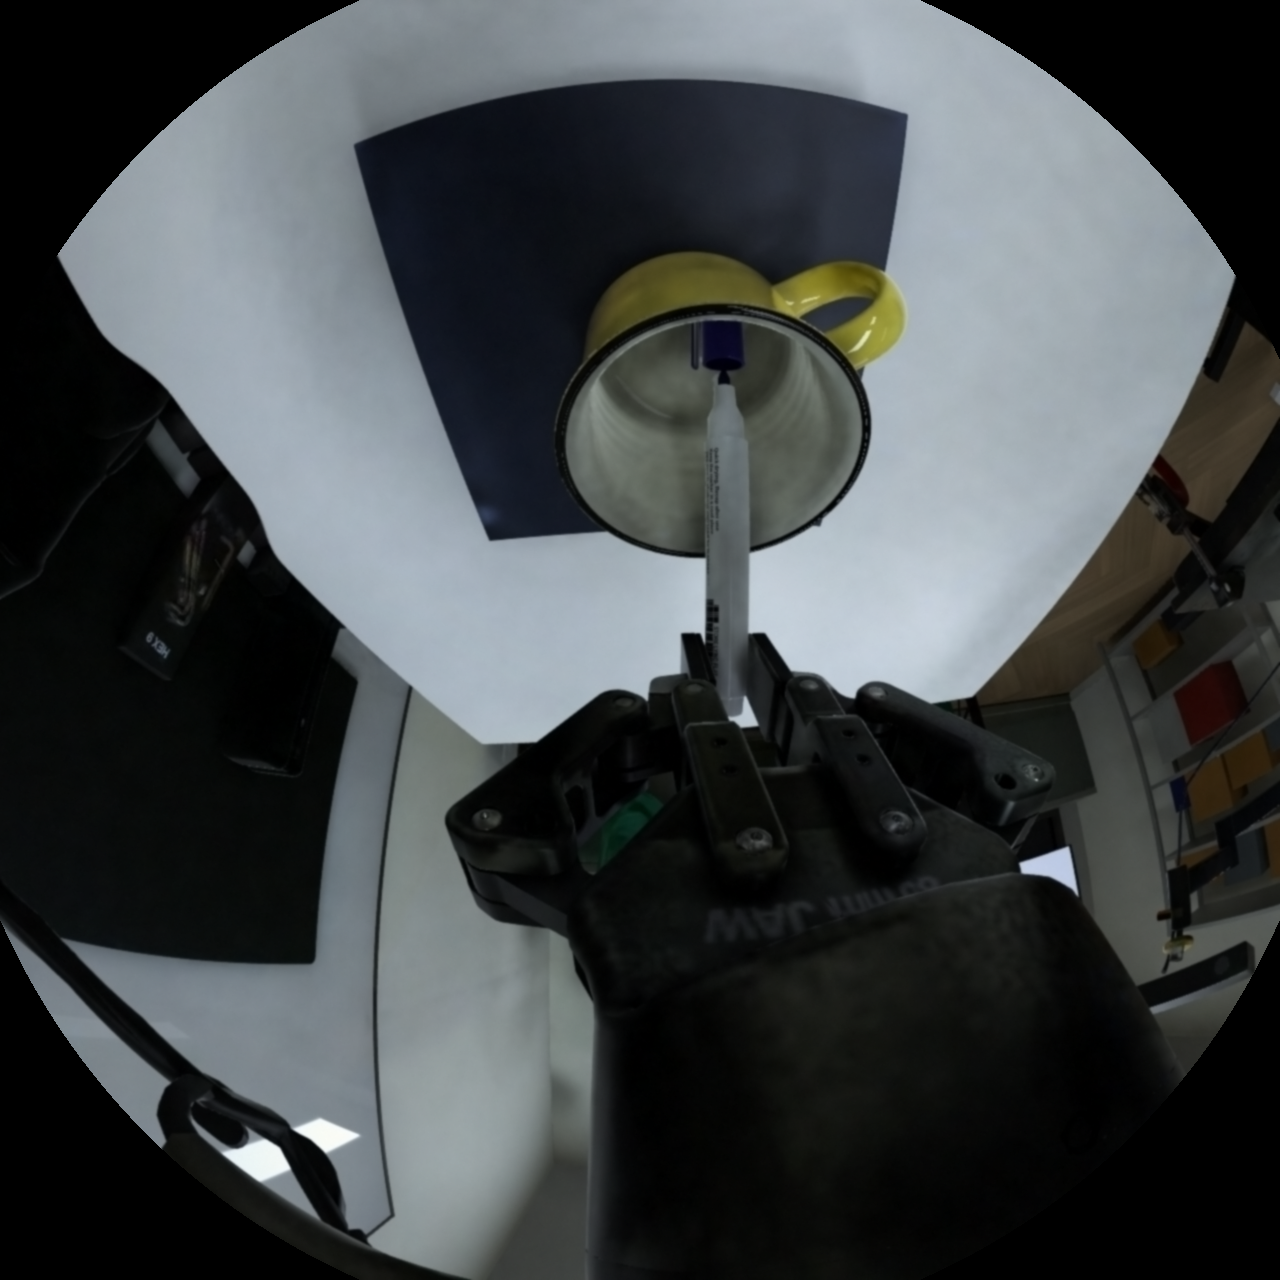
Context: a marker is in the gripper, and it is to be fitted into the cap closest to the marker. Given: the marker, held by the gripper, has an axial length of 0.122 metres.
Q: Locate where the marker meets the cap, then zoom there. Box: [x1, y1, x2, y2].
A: [650, 340, 770, 460]
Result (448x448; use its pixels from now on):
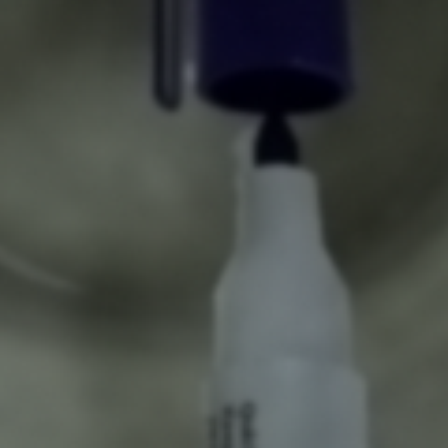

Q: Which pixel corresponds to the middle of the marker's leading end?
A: (274, 112)

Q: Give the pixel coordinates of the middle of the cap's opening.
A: (275, 91)

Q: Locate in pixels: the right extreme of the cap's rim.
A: (343, 92)

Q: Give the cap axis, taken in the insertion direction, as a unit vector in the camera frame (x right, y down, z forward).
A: [0.00, -0.98, -0.19]

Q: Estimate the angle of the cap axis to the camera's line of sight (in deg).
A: 68°

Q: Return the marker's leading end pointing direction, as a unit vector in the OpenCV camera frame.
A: [0.01, -1.00, -0.10]

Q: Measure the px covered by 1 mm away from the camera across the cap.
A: 3.7

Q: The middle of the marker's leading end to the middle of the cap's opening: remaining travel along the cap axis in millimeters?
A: 3.0 mm

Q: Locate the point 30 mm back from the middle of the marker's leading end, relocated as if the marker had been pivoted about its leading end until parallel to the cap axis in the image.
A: (281, 406)

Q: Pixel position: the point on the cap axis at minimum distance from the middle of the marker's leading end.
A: (276, 119)

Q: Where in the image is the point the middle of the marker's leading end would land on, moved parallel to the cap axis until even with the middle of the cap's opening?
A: (273, 84)

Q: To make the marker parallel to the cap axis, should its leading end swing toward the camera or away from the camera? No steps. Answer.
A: toward

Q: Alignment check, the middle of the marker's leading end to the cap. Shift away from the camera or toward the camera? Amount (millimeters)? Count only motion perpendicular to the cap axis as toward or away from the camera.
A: away, 1.9 mm

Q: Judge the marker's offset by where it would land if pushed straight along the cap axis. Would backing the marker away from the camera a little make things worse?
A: No
